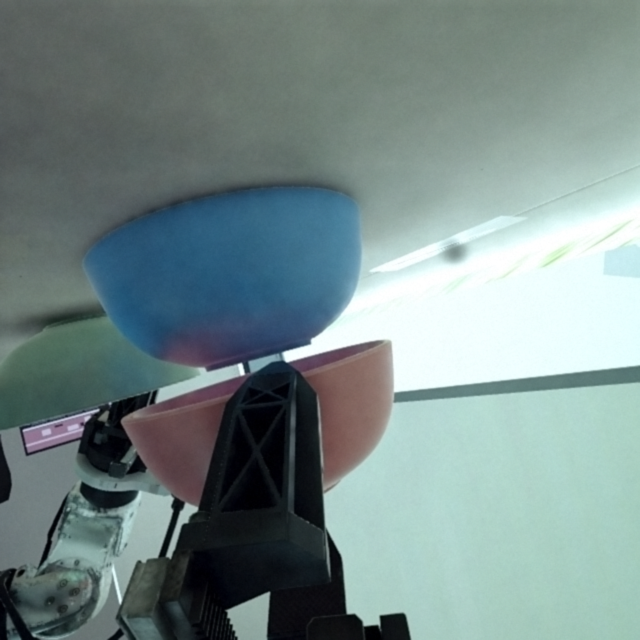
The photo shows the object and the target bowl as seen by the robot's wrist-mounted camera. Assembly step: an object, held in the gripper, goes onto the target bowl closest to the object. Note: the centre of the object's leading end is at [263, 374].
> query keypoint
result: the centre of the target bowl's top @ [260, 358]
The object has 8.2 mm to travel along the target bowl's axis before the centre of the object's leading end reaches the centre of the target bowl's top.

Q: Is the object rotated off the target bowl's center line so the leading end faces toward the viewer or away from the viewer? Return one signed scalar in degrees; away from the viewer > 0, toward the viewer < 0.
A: -1
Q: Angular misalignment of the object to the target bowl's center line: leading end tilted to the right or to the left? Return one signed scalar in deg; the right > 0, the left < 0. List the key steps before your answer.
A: Leading end at [263, 374]
10 mm back along its center line: [268, 393]
If it were straight, that would be at [267, 393]
The difference has a component of 0.4 px to the right
At about 2.01 px/mm, that's 0.4 / 2.01 = 0.2 mm
Its back end leans asin(0.2 / 10) = 1° that way, so its leading end points to the left
=> -1
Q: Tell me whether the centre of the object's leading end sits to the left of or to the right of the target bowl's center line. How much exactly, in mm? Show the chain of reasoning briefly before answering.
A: Leading end at [263, 374], target bowl at [260, 358]
Gap along the axis ≈ 8.2 mm
Pushed straight on, it lands at [259, 358]
Its miss has a component of 1.5 px to the left
Scale that way ≈ 2.01 px/mm
Offset = 1.5 / 2.01 = 0.7 mm
=> Left, 0.7 mm
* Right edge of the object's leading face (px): [384, 338]
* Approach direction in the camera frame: [-0.26, -0.96, 0.06]
